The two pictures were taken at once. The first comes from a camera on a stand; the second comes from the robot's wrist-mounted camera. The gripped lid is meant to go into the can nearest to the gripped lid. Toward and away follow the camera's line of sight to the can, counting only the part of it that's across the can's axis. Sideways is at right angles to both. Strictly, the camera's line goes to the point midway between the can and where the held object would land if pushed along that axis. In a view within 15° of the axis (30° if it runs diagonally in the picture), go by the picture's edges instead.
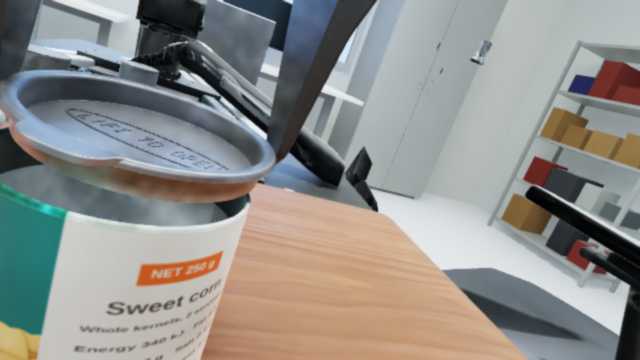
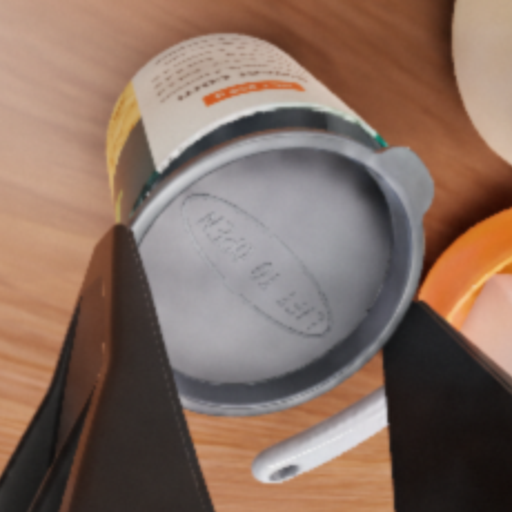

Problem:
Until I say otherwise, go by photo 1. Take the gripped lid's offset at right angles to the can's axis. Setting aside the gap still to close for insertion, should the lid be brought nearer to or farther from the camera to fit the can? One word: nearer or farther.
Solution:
nearer
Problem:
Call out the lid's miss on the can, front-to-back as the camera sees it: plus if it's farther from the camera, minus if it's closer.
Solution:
+3.3 mm
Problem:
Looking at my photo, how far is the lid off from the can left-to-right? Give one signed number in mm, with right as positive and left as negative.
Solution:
+2.7 mm
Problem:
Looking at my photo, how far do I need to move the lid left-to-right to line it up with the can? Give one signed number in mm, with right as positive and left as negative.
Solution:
-2.7 mm
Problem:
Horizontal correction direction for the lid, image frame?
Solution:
left
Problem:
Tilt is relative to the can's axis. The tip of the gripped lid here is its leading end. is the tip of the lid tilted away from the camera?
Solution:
yes
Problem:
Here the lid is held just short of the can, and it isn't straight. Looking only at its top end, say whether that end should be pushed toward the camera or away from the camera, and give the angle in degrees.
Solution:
Away from the camera, 3°
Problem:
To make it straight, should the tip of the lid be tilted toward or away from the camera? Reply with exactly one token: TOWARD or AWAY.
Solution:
TOWARD
